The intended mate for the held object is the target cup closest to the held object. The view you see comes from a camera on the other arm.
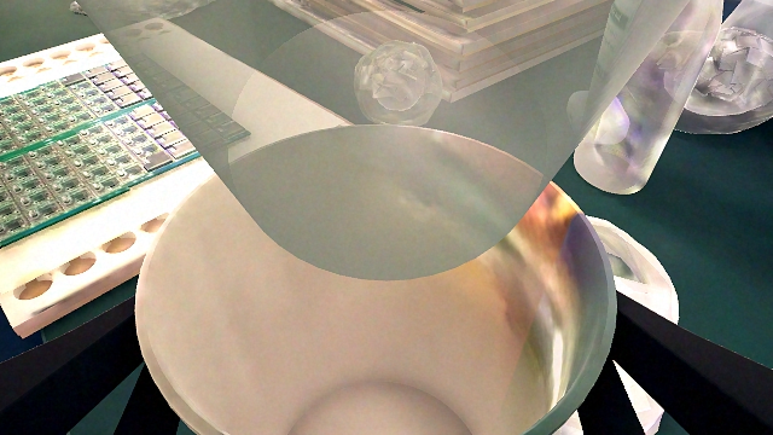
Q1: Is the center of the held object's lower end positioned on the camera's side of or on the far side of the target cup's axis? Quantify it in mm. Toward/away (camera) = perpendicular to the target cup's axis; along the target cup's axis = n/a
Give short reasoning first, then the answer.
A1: Bottom at (387, 128), target cup at (377, 247)
Gap along the axis ≈ 24.6 mm
Pushed straight in, it lands at (387, 235)
Its miss has a component of 11.6 px away from the camera
Scale that way ≈ 3.65 px/mm
Offset = 11.6 / 3.65 = 3.2 mm
Answer: far side, 3.2 mm
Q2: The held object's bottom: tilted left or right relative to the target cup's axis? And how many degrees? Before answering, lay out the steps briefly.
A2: Bottom at (387, 128)
10 mm back along its center line: (386, 89)
If it were straight, that would be at (387, 71)
The difference has a component of 0.9 px left
At about 6.73 px/mm, that's 0.9 / 6.73 = 0.1 mm
Its top leans asin(0.1 / 10) = 1° that way, so its bottom points right
Answer: right, 1 deg
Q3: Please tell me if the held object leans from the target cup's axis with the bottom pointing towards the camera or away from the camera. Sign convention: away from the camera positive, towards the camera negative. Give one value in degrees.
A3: 23
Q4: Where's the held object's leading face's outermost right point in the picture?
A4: (546, 126)
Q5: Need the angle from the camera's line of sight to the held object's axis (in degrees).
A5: 34 deg
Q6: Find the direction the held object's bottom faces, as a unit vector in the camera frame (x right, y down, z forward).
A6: [0.01, 0.41, 0.91]
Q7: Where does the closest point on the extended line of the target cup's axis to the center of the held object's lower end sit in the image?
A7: (376, 139)
